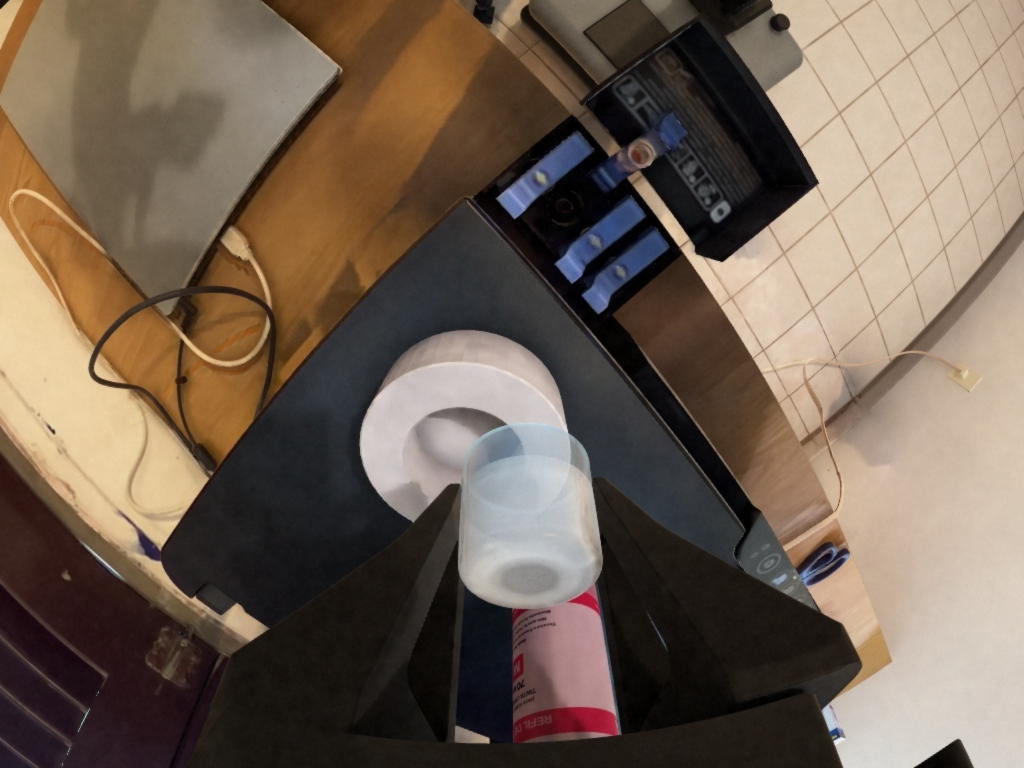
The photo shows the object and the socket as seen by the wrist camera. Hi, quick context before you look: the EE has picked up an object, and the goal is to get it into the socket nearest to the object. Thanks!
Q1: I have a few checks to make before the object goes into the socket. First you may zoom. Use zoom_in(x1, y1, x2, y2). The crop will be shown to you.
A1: zoom_in(260, 340, 670, 750)
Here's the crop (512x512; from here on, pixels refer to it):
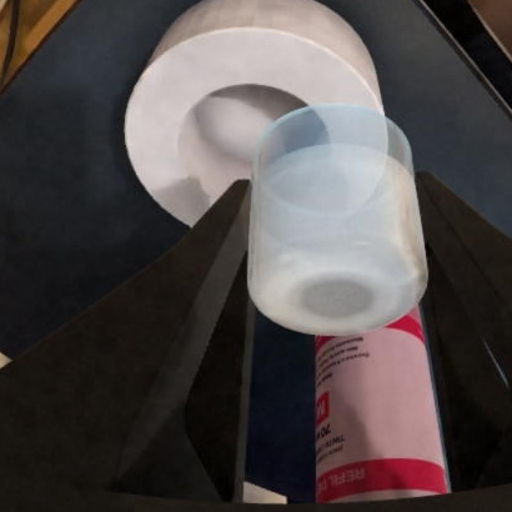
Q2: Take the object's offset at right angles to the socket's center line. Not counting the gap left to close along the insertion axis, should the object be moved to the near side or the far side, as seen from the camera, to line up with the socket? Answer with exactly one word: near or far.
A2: far
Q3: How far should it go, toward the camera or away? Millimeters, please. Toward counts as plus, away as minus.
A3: -8.1 mm
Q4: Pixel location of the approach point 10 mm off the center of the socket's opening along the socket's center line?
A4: [250, 176]
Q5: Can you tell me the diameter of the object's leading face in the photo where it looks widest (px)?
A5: 159 px
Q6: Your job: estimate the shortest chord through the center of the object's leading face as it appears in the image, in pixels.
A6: 113 px
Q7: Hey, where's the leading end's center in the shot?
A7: [331, 163]
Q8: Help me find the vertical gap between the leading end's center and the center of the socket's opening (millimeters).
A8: 14.0 mm
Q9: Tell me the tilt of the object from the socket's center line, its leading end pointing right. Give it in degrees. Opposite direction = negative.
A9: -1
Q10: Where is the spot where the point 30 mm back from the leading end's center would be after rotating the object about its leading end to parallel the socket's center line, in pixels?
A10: [336, 262]
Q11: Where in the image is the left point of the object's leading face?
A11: [251, 160]
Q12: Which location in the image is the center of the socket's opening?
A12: [253, 151]
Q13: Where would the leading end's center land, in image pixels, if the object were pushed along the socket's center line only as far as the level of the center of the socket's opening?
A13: [330, 129]
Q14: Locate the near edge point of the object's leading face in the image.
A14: [339, 101]
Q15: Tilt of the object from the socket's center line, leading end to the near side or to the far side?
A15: near side
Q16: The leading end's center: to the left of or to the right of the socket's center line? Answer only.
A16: right
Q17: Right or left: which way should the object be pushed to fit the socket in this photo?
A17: It should be pushed to the left.
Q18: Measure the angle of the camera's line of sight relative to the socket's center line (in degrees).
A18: 36 degrees
